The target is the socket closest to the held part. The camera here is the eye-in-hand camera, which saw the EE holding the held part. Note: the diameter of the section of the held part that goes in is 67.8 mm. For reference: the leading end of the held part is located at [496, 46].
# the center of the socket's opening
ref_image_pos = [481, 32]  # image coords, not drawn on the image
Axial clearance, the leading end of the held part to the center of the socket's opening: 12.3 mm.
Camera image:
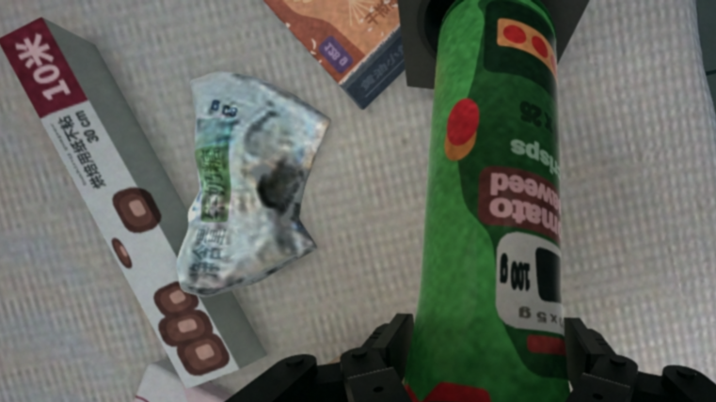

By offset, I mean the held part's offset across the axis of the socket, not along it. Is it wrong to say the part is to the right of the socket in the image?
No
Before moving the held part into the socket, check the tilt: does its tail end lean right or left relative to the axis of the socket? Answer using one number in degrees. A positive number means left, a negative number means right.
1
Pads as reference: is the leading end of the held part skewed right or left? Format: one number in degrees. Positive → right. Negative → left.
1
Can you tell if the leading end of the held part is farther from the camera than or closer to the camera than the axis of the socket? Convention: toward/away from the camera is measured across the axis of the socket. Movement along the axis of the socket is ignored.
Closer
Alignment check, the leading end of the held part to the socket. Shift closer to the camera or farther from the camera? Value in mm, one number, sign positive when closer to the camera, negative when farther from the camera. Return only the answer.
-3.5
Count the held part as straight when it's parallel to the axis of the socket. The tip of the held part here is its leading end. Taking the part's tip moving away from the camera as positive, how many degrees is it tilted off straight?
9°
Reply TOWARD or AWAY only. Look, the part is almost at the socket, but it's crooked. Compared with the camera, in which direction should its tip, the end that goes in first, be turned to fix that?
TOWARD
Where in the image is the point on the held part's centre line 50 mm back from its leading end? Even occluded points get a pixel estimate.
[494, 116]
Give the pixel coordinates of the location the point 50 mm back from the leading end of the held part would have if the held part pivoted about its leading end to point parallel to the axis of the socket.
[495, 125]
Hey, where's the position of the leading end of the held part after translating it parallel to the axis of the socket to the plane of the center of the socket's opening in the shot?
[497, 27]
